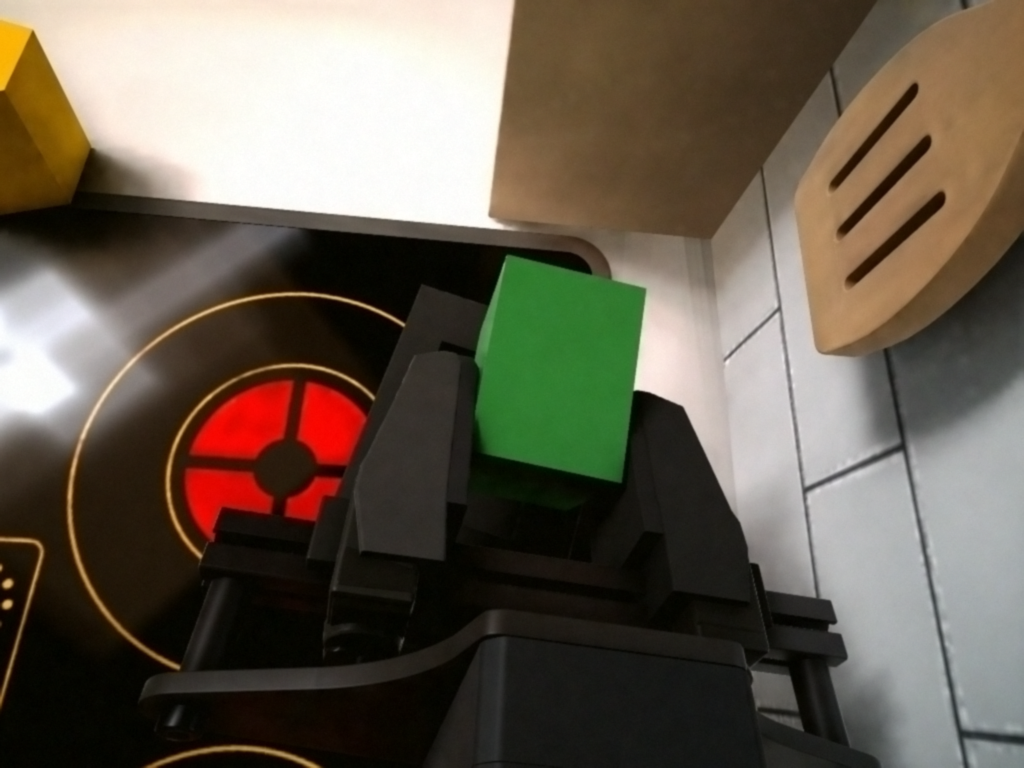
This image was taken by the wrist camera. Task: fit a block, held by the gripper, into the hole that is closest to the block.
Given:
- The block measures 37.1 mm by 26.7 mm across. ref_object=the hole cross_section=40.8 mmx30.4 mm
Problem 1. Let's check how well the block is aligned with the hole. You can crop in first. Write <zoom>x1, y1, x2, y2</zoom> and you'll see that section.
<zoom>230, 180, 720, 670</zoom>
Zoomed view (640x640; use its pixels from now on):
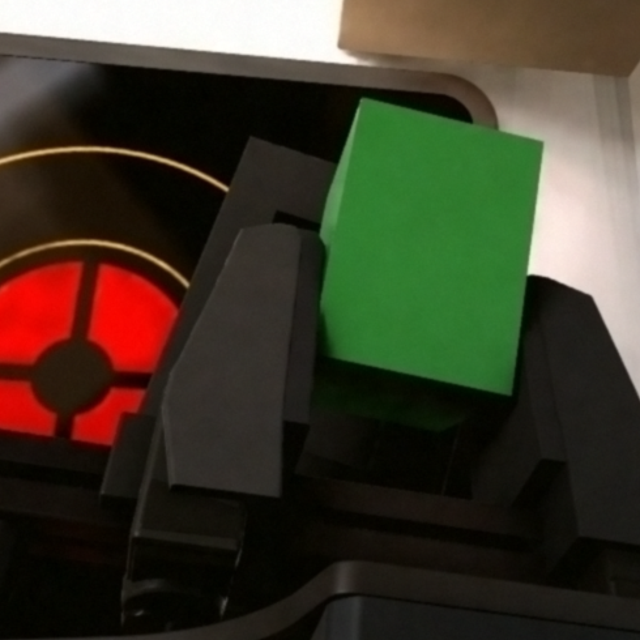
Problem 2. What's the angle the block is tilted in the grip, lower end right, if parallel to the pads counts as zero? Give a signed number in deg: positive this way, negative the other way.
+1.4
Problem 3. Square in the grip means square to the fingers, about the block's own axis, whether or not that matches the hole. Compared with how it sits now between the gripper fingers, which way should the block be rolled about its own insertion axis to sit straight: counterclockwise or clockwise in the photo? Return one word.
counterclockwise
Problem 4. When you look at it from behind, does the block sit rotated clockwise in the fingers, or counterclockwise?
clockwise
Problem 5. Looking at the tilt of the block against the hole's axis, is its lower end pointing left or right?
Left
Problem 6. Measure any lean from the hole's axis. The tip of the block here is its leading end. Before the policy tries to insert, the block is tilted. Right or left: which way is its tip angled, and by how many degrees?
Left, 4.0 degrees
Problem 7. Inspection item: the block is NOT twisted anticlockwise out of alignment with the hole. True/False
False
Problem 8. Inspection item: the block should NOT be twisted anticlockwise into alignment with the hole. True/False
True
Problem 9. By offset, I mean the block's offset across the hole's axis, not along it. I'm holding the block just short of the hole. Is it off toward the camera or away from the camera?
It's off away from the camera.
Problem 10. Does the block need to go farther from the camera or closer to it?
Closer to the camera, by 5.7 mm.
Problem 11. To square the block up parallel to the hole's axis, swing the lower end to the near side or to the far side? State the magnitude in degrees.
Near side, 4.3 degrees
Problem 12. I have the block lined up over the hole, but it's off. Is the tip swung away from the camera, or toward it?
Away from the camera.
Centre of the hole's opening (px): [321, 334]
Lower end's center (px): [381, 311]
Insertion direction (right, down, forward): [-0.12, 0.38, 0.92]
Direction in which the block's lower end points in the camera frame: [-0.17, 0.29, 0.94]
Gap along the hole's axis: 5.1 mm
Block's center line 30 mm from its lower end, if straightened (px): [410, 241]
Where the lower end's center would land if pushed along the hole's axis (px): [377, 321]
